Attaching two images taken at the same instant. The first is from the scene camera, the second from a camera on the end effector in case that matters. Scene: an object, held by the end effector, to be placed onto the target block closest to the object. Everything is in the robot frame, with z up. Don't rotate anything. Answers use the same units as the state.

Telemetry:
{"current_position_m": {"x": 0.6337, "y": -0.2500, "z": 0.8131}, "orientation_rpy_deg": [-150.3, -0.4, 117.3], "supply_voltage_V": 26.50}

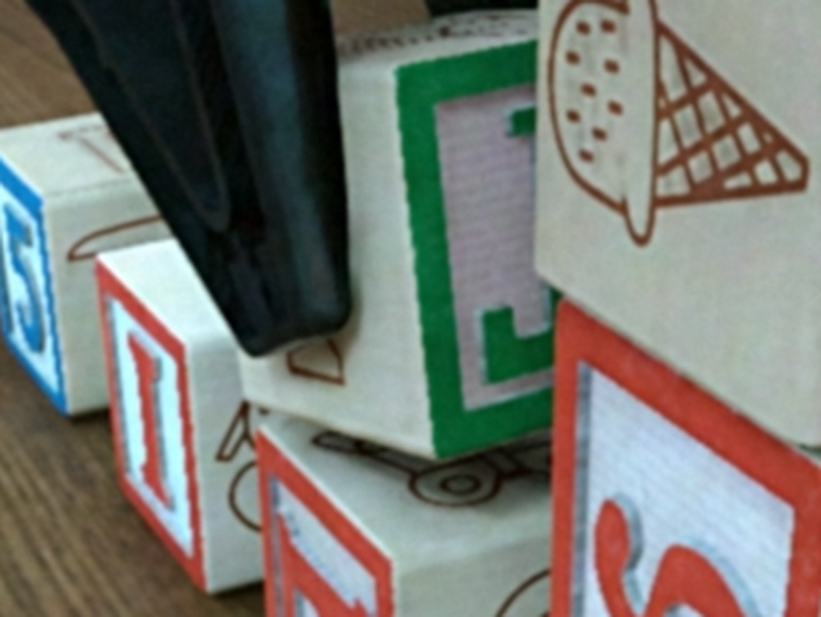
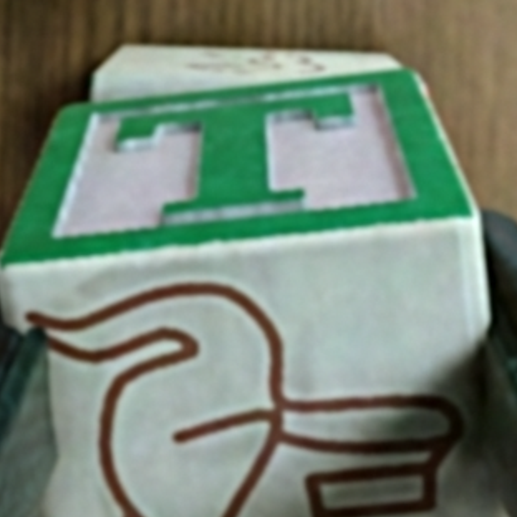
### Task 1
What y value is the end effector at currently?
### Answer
-0.2500
